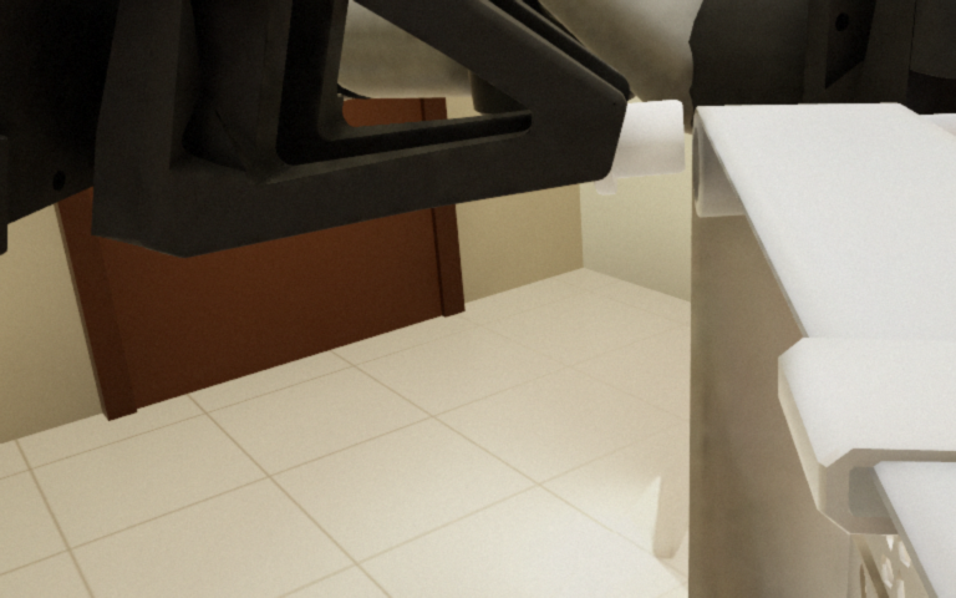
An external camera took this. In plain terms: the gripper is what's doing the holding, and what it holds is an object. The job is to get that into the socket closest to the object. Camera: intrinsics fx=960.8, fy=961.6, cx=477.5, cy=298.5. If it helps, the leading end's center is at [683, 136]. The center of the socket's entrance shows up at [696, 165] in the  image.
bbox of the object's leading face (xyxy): [681, 99, 685, 172]
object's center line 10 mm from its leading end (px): [627, 140]
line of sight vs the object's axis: 89°
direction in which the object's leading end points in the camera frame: [0.98, -0.05, -0.21]
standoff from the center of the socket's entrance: 2 mm
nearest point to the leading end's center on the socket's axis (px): [684, 165]
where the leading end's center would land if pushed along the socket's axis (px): [696, 135]
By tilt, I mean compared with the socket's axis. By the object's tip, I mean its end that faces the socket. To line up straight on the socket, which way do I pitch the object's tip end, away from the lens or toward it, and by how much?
Away from the lens, 3°
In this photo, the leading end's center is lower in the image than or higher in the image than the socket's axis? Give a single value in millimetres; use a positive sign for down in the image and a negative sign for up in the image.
-5
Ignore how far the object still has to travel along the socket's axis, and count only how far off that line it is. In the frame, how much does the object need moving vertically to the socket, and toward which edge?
5 mm, toward the bottom edge
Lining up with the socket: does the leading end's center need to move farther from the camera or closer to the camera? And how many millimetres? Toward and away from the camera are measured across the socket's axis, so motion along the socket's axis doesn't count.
Hard to tell from this view: somewhere between 8 mm closer and 6 mm farther. A closer look or another angle would help.
